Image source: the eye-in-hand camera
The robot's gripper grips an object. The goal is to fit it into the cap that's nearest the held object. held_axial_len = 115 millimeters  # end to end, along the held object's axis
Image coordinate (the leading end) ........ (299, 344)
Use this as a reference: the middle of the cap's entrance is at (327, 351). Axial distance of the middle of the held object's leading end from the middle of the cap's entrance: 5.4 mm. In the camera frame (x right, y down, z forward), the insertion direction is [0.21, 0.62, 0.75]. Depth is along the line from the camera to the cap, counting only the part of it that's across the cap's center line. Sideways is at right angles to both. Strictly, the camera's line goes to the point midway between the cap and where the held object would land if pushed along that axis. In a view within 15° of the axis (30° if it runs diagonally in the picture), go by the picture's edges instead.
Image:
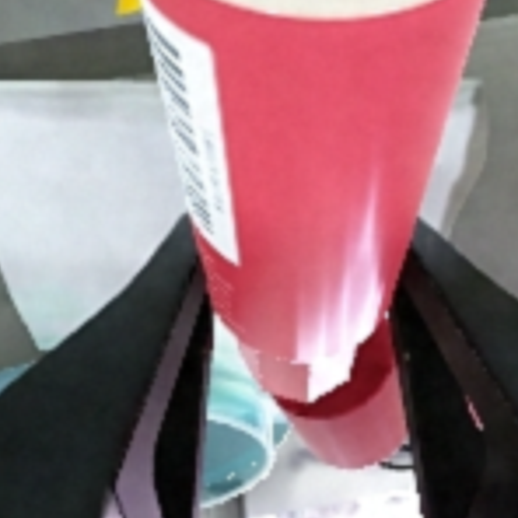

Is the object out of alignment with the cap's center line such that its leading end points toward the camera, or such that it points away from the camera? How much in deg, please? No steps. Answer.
away, 14°

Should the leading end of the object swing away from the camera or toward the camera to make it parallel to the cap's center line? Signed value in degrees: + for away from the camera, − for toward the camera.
-14

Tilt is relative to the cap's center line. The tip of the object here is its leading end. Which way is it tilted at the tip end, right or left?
left

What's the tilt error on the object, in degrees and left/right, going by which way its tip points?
11° left
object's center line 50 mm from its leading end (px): (302, 237)
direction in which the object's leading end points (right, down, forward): [-0.06, 0.54, 0.84]
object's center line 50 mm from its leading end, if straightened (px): (228, 212)
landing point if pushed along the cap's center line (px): (305, 354)
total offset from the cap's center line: 5.5 mm
